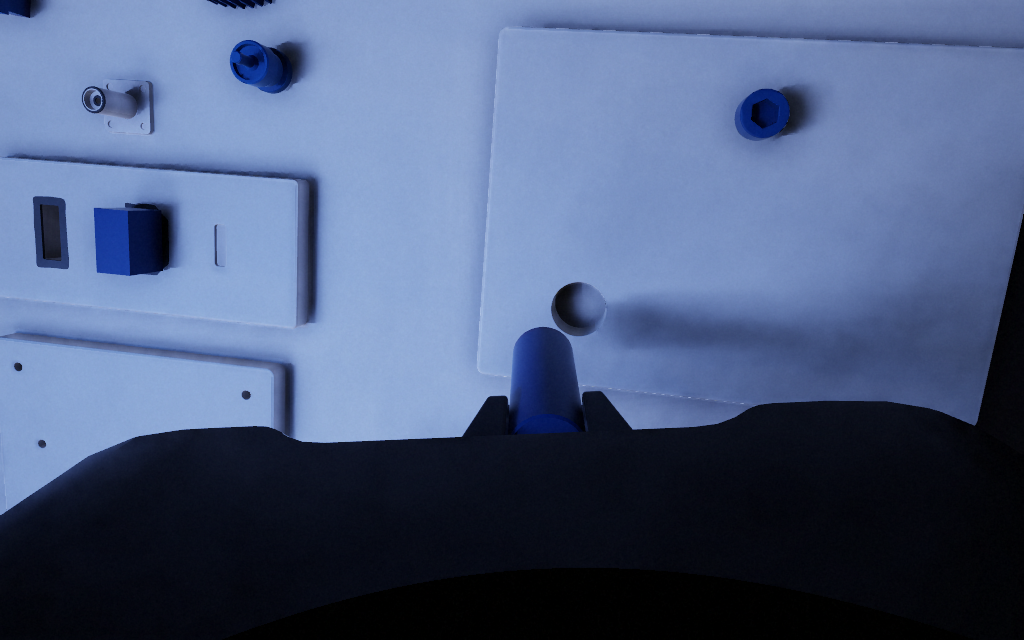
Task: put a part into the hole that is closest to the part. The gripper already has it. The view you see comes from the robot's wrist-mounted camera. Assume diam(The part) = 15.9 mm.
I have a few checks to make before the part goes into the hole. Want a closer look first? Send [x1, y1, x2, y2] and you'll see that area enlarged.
[440, 240, 690, 490]
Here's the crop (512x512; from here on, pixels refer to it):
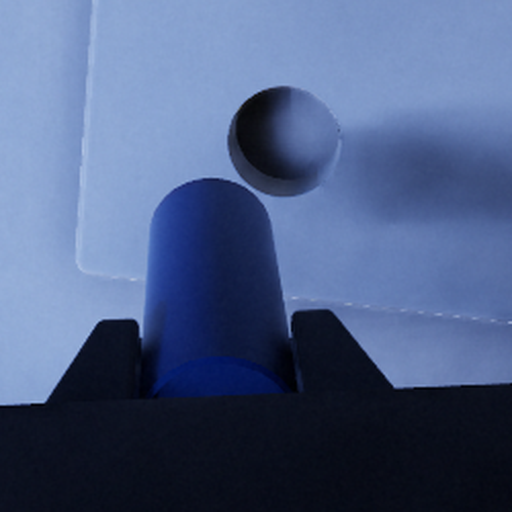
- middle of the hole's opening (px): [284, 142]
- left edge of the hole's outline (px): [228, 140]
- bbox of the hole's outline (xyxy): [228, 86, 340, 196]
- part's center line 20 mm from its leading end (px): [213, 301]
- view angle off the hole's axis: 10 degrees
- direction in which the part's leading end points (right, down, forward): [0.03, -0.33, 0.94]
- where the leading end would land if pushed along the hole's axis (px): [231, 186]
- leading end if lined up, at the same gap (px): [272, 182]
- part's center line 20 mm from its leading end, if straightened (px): [193, 273]
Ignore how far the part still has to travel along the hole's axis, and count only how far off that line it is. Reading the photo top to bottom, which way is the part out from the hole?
Toward the bottom
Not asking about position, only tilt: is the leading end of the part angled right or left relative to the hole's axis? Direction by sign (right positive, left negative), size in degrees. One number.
-7
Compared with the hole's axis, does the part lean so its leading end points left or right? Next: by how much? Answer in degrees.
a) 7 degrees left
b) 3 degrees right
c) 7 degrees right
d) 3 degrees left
a
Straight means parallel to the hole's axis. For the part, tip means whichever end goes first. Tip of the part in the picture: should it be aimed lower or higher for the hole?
lower
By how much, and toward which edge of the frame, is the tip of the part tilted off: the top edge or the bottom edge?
9° toward the top edge
